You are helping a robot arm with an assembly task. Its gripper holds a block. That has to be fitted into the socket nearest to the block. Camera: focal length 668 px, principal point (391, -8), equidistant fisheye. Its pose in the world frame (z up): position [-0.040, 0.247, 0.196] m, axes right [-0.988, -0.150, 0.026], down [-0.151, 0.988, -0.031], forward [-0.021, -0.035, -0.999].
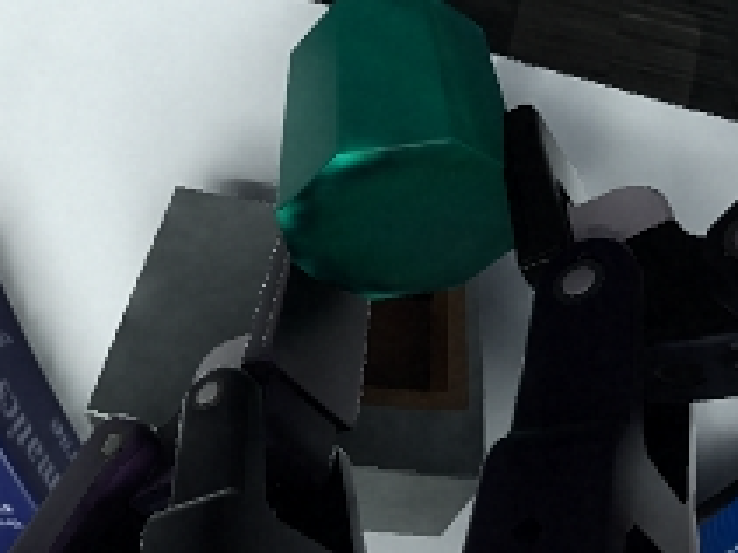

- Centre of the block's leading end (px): (404, 208)
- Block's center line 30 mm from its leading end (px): (388, 96)
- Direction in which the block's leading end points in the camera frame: [0.10, 0.83, 0.55]
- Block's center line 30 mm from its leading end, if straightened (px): (432, 86)
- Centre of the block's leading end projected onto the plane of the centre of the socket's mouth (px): (379, 315)
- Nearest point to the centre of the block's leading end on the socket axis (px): (386, 201)

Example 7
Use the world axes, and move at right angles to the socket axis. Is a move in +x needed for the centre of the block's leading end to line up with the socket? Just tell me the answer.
Yes

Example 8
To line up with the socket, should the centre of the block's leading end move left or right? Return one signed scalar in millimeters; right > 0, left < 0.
-4

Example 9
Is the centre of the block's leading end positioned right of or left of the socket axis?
Right

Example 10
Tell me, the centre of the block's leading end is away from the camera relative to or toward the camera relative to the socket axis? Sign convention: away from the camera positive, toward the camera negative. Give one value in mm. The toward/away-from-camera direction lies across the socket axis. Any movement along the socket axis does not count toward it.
-1

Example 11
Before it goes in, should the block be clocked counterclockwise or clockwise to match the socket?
clockwise

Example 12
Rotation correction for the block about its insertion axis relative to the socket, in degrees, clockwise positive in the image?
+7.1

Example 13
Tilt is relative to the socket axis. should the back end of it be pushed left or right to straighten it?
right

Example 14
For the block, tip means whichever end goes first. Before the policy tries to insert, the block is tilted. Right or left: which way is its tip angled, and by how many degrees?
Right, 12.8 degrees

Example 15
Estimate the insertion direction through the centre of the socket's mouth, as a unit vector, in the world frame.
[0.00, 0.87, -0.50]

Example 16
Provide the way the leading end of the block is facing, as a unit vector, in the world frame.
[-0.23, 0.79, -0.57]

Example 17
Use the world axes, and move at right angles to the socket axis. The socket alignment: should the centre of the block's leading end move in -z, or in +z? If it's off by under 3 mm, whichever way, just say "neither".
neither

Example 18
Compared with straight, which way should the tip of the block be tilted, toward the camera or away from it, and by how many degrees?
Toward the camera, 7.4°

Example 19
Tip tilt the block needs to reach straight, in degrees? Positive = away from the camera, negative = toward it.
-7.4°
